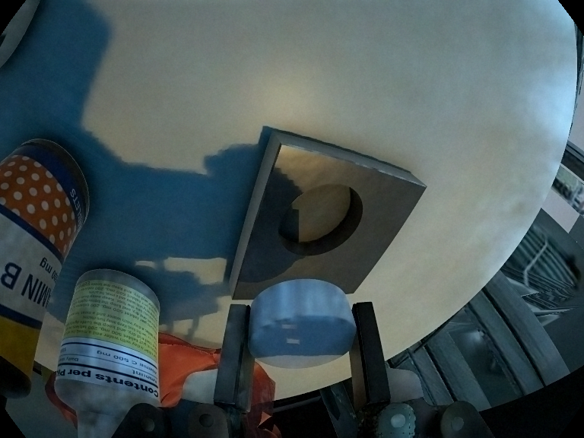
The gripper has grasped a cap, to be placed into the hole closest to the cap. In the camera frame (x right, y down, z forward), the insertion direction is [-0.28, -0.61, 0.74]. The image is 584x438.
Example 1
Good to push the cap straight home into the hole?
Not yet. Swing the cap's rear end 8.3° to the right and 12.7° away from the viewer, pivoting on its leading end. Move the cap 24.6 mm to the right and 9.7 mm toward the viewer. Then guide it straight in.
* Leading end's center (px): (299, 313)
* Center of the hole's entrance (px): (322, 223)
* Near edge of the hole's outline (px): (311, 188)
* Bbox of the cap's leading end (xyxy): [249, 278, 348, 339]
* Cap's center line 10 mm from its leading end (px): (302, 334)
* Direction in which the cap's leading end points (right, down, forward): [-0.08, -0.50, 0.86]
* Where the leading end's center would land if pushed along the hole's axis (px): (280, 259)
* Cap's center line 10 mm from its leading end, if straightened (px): (307, 335)
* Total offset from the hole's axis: 26.5 mm
